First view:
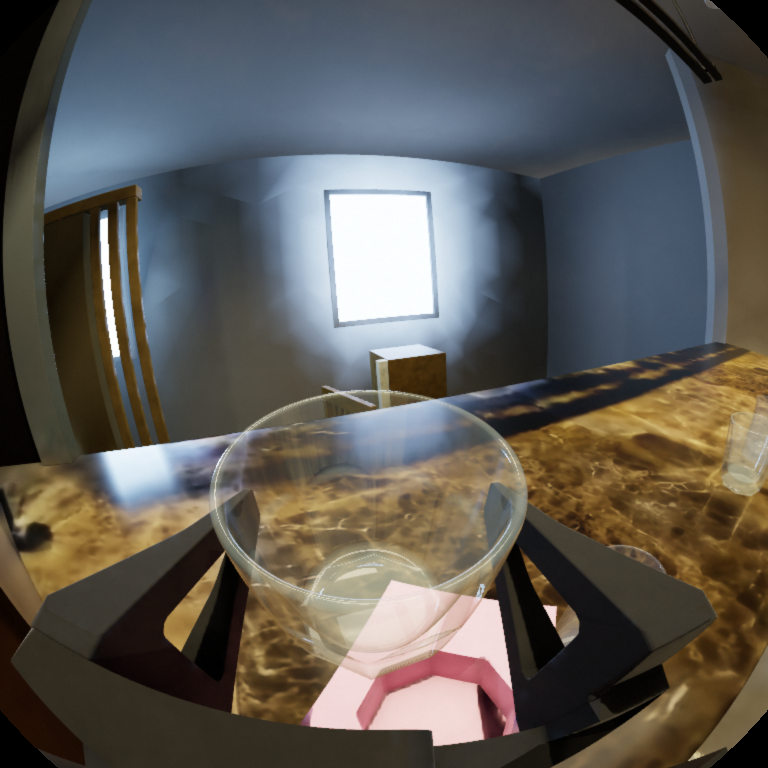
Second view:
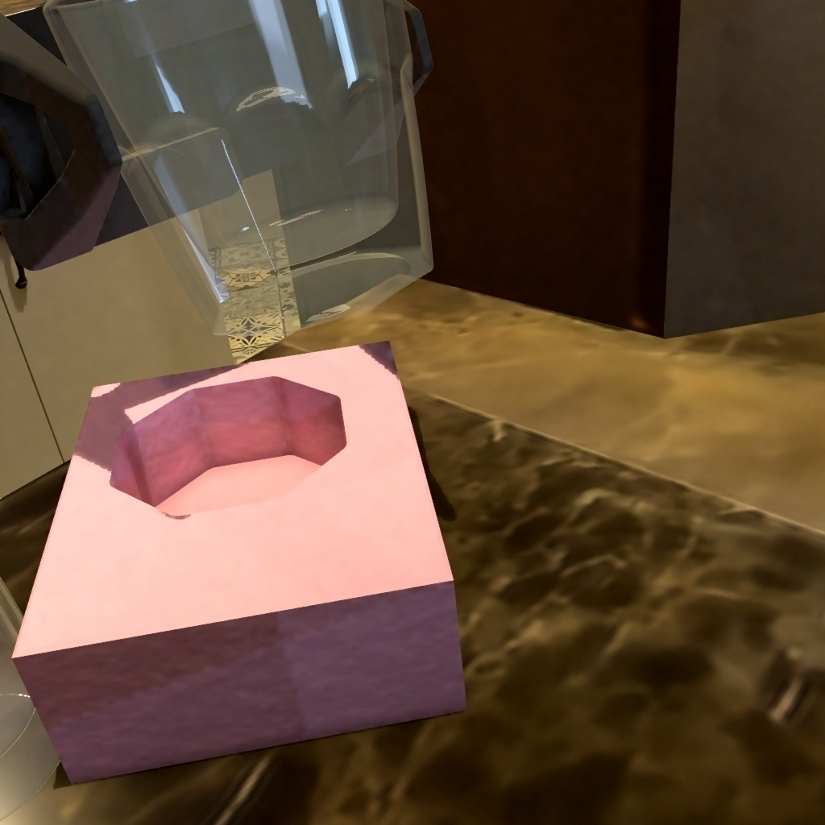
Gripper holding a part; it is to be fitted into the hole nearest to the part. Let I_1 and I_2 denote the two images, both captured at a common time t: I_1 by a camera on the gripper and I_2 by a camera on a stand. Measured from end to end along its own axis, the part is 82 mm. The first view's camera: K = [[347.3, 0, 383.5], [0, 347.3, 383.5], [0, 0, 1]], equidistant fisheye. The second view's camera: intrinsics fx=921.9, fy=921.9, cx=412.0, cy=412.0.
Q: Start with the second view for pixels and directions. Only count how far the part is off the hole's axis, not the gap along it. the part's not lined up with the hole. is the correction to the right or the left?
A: to the left
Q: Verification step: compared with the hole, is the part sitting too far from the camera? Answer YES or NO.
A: NO
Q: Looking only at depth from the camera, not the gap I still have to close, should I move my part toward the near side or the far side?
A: Toward the far side.
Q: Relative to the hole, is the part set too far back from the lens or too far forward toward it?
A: Too far forward toward the lens, 19.6 mm.
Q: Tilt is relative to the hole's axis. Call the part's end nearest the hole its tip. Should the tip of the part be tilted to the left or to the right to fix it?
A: The tip should be tilted to the left.
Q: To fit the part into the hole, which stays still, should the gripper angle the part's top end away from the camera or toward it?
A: Angle the top end 9 degrees toward the camera.
